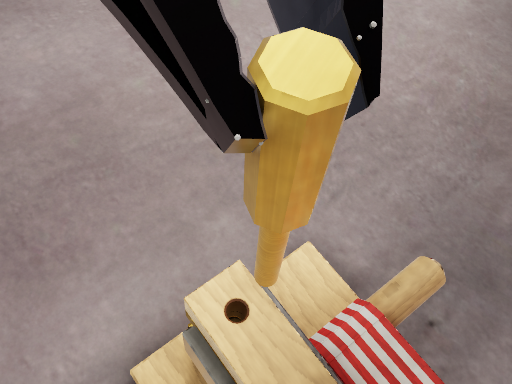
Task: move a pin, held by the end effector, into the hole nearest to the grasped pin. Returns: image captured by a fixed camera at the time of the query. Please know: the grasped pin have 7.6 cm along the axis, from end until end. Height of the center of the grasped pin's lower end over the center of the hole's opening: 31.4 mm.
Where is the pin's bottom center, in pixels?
(265, 276)
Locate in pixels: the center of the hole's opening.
(236, 310)
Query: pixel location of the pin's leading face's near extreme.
(263, 288)
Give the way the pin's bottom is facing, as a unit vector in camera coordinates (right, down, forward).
[-0.04, 0.46, 0.89]
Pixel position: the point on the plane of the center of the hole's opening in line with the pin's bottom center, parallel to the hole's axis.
(254, 311)
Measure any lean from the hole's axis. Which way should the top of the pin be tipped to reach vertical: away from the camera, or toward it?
away
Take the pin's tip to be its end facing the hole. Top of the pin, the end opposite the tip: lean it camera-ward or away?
Away
